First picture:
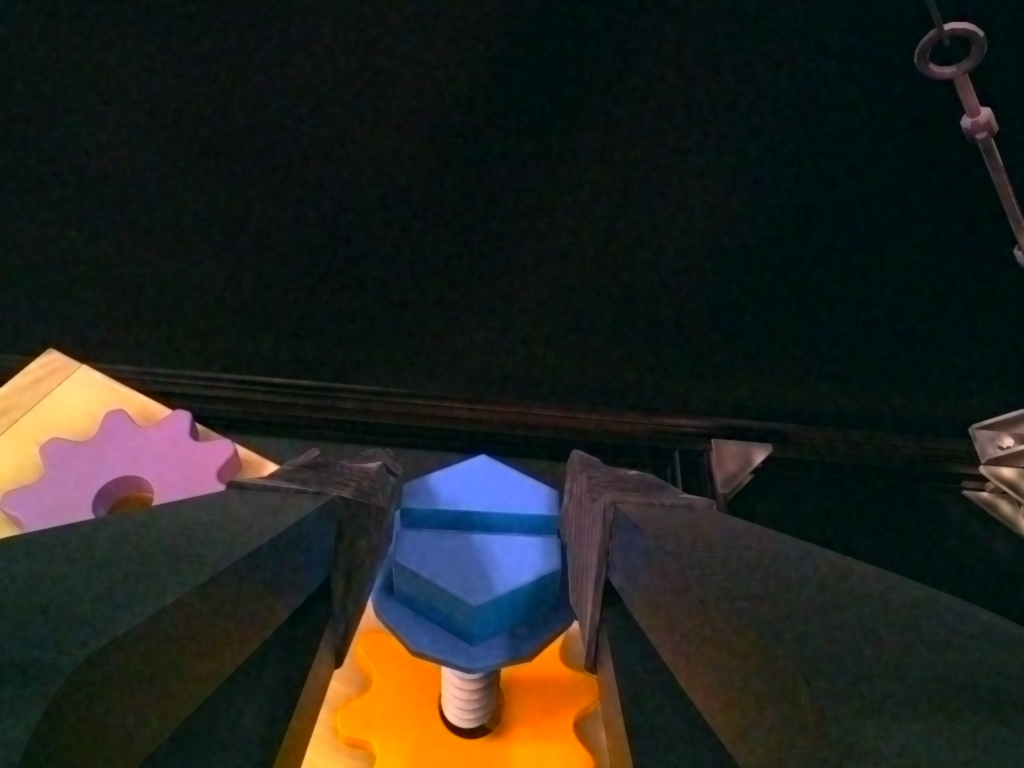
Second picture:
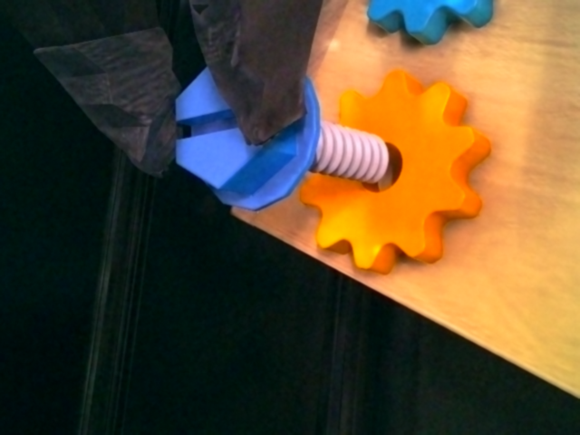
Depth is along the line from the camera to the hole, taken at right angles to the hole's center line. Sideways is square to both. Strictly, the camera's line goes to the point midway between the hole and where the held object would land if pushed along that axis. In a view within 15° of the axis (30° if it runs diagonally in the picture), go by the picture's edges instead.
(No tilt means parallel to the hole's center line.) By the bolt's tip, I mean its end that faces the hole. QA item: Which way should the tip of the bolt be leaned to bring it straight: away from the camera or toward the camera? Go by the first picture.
The tip should be leaned 9° away from the camera.

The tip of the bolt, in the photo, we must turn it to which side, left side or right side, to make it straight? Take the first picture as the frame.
left

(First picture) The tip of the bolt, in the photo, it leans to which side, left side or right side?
right

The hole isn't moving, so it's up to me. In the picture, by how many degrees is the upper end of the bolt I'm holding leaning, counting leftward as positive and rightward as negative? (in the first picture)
3°
